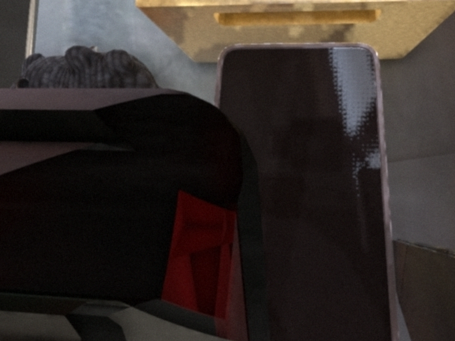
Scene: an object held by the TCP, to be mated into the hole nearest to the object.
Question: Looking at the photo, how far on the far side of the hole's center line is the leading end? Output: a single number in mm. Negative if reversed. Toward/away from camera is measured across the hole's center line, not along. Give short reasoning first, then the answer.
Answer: Leading end at x=296, y=46, hole at x=296, y=18
Gap along the axis ≈ 12.3 mm
Pushed straight in, it lands at x=296, y=19
Its miss has a component of 1.8 px away from the camera
Scale that way ≈ 0.9 px/mm
Offset = 1.8 / 0.9 = 2.0 mm
Final answer: 2.0
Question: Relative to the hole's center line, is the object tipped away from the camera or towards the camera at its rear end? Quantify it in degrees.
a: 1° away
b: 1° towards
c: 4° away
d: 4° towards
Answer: d
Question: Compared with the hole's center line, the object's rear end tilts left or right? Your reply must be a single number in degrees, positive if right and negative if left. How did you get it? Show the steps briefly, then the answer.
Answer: Leading end at x=296, y=46
50 mm back along its center line: x=295, y=166
If it were straight, that would be at x=298, y=166
The difference has a component of 3.0 px left
At about 2.56 px/mm, that's 3.0 / 2.56 = 1.2 mm
Its rear end leans asin(1.2 / 50) = 1° that way, so its leading end points right
Final answer: -1
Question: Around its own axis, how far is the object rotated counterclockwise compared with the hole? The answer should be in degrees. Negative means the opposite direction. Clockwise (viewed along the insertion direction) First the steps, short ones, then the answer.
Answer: Across its leading end, its midline runs from x=228, y=47 to x=368, y=45
Matched to the hole, that would run from x=227, y=46 to x=367, y=47
So it's rolled about 3° counterclockwise
Final answer: 3
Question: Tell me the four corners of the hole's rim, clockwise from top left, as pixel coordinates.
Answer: x=212, y=13, x=382, y=9, x=374, y=22, x=219, y=25
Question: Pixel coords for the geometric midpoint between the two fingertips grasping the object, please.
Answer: x=294, y=230
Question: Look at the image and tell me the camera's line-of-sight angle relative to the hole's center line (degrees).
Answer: 67°
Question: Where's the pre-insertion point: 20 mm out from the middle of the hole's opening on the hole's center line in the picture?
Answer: x=297, y=62
